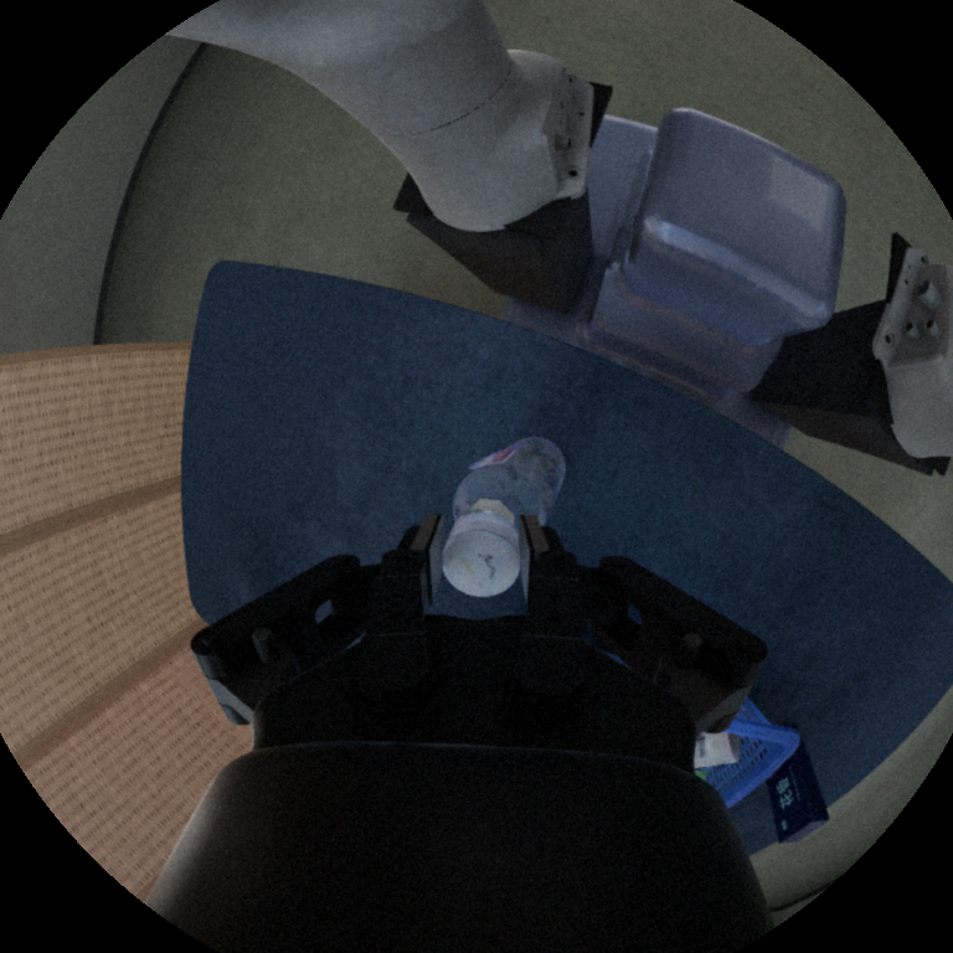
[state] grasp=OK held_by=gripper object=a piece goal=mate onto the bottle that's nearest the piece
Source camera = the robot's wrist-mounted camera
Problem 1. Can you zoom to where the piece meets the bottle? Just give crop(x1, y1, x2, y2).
crop(420, 460, 550, 590)
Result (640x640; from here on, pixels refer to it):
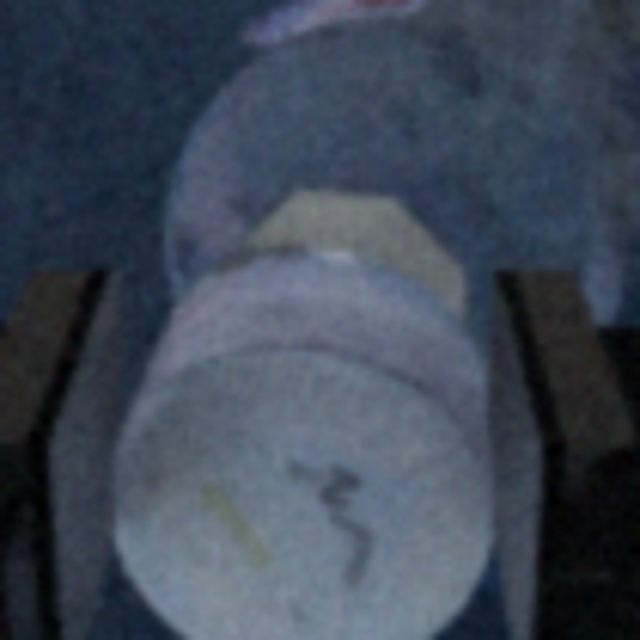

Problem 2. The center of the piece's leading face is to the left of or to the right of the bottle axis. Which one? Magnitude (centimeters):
0.44 cm right

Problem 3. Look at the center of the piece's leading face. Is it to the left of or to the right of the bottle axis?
Right

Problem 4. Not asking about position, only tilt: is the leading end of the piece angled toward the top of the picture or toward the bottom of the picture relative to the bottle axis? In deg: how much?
3° up

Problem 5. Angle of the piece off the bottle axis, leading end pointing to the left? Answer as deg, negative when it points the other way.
12

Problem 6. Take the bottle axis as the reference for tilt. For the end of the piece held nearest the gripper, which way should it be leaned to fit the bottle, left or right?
left
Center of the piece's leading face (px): [320, 407]
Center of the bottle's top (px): [294, 373]
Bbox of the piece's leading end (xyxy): [150, 245, 494, 556]
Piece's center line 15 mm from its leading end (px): [305, 486]
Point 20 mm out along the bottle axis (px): [224, 456]
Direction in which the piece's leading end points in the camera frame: [0.11, -0.29, 0.95]
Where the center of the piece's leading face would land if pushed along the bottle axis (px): [337, 385]
